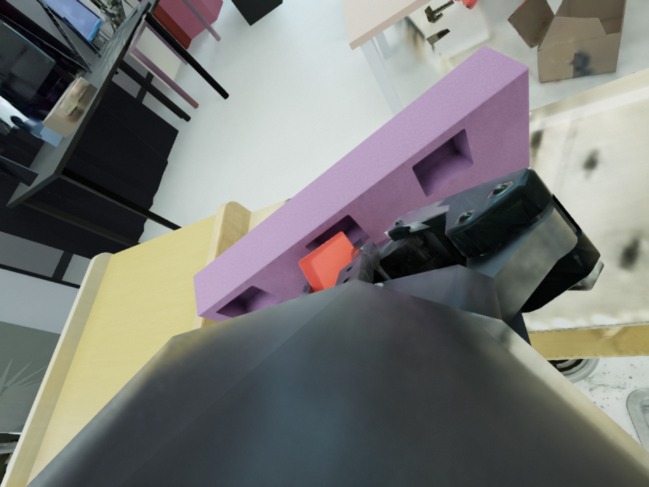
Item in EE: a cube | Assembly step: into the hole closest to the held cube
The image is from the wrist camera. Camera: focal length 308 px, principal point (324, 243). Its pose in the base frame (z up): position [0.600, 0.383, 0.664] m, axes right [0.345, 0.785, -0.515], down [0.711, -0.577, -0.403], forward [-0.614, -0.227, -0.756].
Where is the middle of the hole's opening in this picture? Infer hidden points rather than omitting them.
(338, 241)
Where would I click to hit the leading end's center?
(328, 256)
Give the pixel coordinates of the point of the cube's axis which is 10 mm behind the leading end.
(336, 268)
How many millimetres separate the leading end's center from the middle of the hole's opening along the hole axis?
9.0 mm
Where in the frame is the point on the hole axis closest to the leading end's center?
(344, 252)
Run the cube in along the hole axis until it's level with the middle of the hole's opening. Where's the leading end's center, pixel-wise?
(323, 245)
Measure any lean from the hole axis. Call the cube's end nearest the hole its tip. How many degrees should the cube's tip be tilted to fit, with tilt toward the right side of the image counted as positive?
6°
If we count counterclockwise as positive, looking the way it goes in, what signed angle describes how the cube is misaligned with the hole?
-8°
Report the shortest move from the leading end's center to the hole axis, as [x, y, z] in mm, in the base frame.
[0.0, 8.0, -6.5]
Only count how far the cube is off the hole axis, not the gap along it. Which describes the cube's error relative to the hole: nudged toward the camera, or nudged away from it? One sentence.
It's nudged toward the camera.
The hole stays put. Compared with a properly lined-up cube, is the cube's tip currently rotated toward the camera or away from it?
The tip is rotated 4° toward the camera.
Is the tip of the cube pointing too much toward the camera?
Yes
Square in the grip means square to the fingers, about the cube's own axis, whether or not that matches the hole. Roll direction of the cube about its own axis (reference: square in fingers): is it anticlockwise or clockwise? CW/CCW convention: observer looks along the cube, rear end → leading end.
Clockwise
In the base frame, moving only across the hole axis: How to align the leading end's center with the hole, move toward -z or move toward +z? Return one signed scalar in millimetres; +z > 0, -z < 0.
-6.5
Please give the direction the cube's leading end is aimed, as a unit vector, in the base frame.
[-0.99, -0.08, 0.10]
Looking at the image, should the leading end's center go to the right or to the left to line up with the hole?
Right
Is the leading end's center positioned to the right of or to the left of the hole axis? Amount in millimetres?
Left, 9.4 mm
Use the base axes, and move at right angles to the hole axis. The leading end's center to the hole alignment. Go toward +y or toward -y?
+y
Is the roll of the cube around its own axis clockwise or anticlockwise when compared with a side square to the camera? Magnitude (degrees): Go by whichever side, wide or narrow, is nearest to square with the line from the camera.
Anticlockwise, 5°
